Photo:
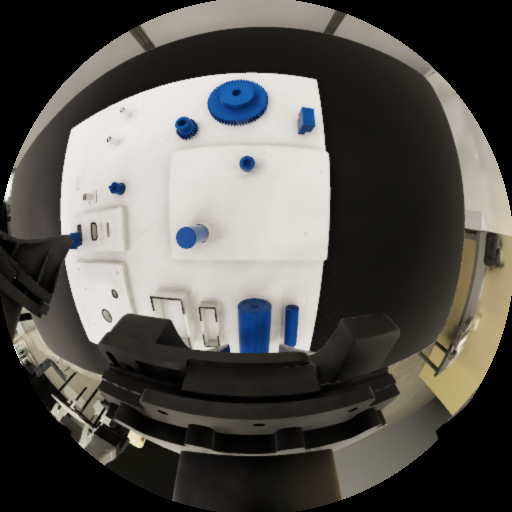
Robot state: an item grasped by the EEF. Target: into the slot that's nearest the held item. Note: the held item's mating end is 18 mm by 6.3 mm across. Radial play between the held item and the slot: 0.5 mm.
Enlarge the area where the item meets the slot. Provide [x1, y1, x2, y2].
[30, 180, 130, 280]
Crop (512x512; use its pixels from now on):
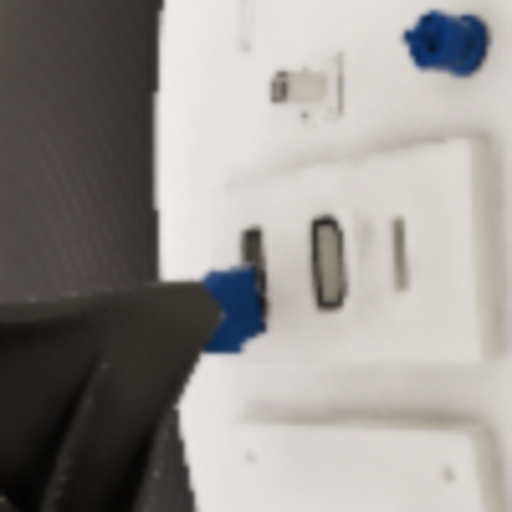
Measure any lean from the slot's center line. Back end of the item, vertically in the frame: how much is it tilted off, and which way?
10°, down
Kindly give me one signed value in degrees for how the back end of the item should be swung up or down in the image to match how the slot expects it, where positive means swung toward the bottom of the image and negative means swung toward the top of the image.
-10°
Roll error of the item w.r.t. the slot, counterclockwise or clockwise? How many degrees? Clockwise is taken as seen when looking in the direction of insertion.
Hard to tell from this view: somewhere between 32° clockwise and 2° counterclockwise. I'd look again from closer, or from another side.
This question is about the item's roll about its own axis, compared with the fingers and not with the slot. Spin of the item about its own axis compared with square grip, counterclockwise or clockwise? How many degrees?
Hard to tell from this view: probably between 39° clockwise and 4° clockwise. I'd look again from closer, or from another side.
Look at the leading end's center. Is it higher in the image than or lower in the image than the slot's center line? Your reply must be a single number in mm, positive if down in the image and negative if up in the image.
6.2
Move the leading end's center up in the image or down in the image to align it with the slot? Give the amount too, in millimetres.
6.2 mm up
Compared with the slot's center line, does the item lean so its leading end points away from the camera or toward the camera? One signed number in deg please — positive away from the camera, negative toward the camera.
-1
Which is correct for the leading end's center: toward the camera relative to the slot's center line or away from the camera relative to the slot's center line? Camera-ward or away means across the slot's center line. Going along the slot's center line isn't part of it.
Toward
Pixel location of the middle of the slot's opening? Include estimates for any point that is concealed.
x=253, y=273
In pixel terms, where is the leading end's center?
x=255, y=296
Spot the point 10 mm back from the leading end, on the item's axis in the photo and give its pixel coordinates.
x=228, y=309
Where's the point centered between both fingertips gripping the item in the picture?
x=198, y=295
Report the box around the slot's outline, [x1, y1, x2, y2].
[244, 236, 263, 309]
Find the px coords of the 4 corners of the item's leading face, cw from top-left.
x=244, y=262, x=256, y=263, x=267, y=331, x=254, y=328
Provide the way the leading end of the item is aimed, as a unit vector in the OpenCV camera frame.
[0.00, -0.39, 0.92]
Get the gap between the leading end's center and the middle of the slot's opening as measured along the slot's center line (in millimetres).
7.5
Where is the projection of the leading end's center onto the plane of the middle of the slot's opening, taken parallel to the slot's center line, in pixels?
x=275, y=292
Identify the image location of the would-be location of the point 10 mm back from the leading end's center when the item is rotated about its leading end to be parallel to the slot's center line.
x=227, y=302
